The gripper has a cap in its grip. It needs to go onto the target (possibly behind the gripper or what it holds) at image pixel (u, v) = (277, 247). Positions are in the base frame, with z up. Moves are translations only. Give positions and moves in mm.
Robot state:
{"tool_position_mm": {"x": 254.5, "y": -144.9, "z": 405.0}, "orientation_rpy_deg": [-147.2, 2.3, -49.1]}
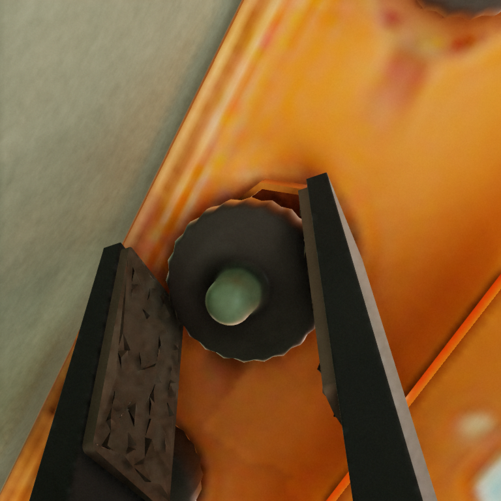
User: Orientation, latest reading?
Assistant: [-147.2, 2.3, -49.1]
